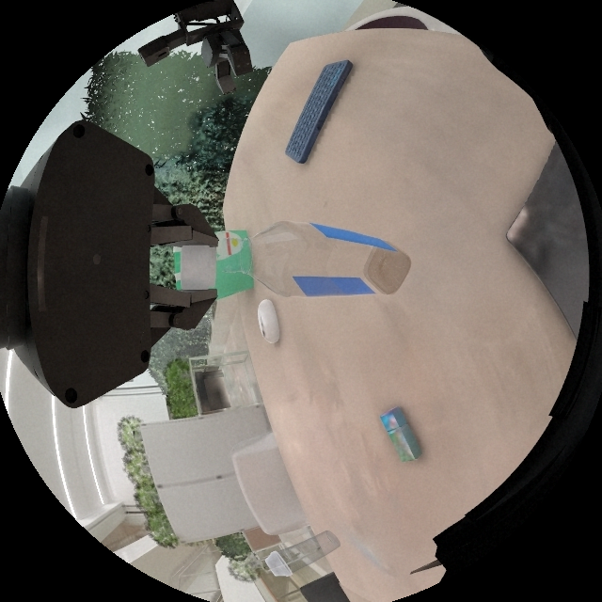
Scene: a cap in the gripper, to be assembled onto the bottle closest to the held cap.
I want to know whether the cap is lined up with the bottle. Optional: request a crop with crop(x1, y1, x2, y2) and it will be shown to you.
crop(160, 240, 270, 350)
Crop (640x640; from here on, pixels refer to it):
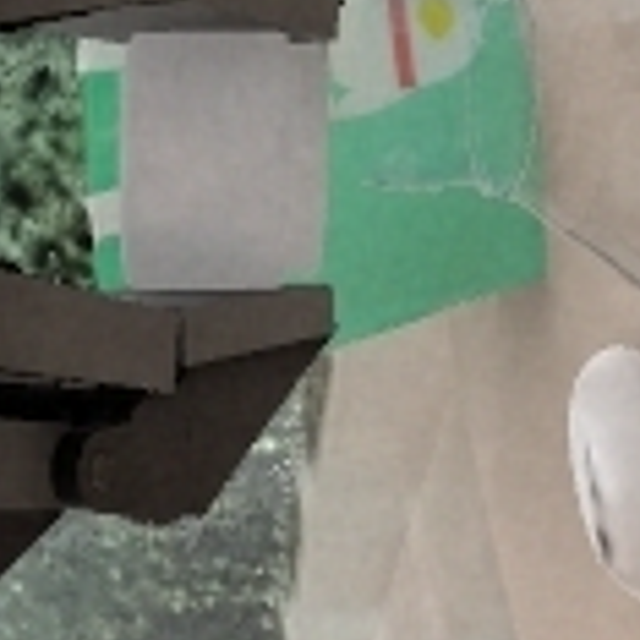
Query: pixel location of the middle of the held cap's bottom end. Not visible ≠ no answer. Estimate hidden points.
[316, 159]
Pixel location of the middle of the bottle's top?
[382, 88]
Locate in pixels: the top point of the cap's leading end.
[320, 44]
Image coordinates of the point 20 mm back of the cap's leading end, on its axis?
[160, 160]
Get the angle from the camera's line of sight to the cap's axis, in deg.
84°
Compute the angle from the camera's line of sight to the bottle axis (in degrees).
78°
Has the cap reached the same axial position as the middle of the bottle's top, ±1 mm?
no
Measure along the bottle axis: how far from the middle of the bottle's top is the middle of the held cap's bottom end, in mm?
9 mm
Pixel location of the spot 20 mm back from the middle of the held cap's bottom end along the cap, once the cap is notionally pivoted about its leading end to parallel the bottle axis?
[160, 160]
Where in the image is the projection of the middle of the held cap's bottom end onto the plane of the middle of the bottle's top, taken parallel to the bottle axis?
[384, 160]
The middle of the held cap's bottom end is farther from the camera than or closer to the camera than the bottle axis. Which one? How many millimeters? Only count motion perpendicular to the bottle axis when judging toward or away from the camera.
Hard to tell from this view: probably between 9 mm closer and 5 mm farther. A closer look or another angle would help.
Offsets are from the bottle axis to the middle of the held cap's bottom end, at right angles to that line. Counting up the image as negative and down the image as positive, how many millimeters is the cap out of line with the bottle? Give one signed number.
+9 mm
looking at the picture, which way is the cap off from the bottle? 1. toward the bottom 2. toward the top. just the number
1
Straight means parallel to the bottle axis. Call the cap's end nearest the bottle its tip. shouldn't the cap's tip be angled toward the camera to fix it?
no
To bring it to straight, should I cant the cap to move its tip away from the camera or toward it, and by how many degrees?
Tip away from the camera, 4°
